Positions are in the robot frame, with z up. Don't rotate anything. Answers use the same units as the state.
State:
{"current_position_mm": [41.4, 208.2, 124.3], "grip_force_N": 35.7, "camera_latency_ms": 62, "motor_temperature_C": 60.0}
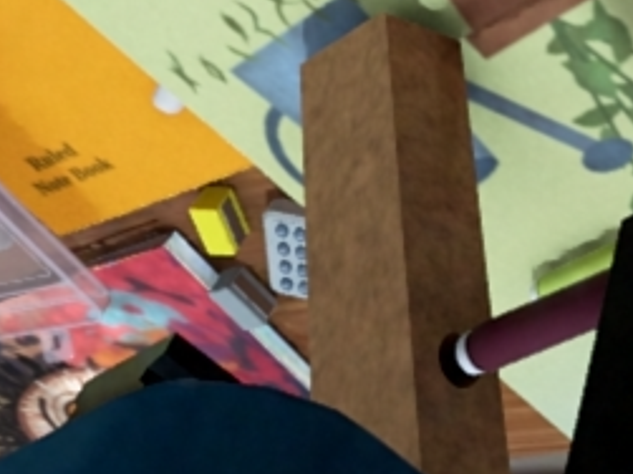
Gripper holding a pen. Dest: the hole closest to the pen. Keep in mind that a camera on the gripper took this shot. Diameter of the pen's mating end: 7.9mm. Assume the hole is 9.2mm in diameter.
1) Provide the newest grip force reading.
35.7 N
